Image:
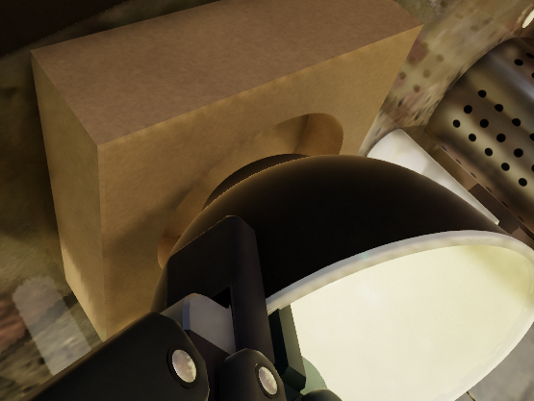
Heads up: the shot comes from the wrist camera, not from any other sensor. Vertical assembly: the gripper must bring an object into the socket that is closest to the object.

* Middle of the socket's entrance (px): x=256, y=200
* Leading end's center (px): x=269, y=210
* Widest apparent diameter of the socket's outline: 230 px
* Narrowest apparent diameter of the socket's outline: 89 px
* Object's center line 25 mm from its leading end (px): x=296, y=264
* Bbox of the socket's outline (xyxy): [157, 113, 343, 275]
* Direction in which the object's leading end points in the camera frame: [-0.33, -0.65, 0.68]
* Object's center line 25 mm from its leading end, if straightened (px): x=314, y=264
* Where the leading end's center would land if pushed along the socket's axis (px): x=244, y=181
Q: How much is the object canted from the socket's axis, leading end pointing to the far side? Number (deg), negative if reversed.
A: 19
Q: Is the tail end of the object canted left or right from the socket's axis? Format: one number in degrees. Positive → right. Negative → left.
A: -10
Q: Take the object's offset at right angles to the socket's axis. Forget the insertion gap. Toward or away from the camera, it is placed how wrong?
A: Too much toward the camera
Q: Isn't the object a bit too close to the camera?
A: Yes
